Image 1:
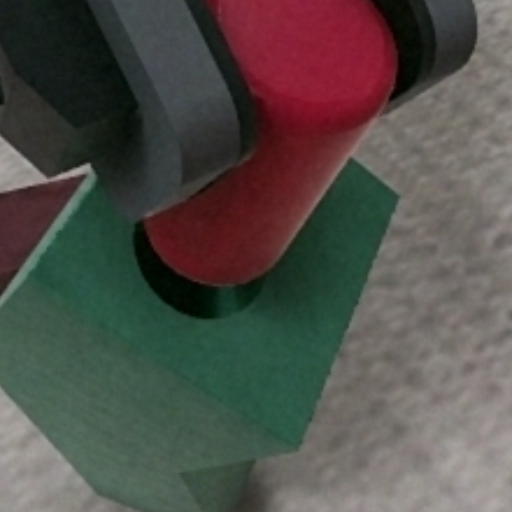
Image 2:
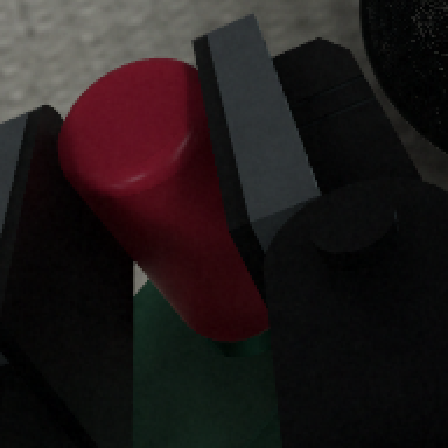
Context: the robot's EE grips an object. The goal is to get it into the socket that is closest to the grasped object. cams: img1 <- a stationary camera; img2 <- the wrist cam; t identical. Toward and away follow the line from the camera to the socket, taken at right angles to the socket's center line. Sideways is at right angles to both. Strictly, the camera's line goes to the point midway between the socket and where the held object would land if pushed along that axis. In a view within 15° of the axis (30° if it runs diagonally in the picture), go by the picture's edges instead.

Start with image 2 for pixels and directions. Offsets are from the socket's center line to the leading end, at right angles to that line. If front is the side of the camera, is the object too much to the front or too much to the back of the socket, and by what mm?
Too much to the front, 2 mm.
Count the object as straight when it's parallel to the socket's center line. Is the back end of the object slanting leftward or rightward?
It slants rightward.
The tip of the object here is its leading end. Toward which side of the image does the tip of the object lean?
Left
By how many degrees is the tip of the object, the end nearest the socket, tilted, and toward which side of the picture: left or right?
5° to the left
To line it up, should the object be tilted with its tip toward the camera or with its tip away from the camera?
Tilt it 14° with its tip toward the camera.
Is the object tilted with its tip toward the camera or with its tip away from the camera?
It's tilted 14° with its tip away from the camera.
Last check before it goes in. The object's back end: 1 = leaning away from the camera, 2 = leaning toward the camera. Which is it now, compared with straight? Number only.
2
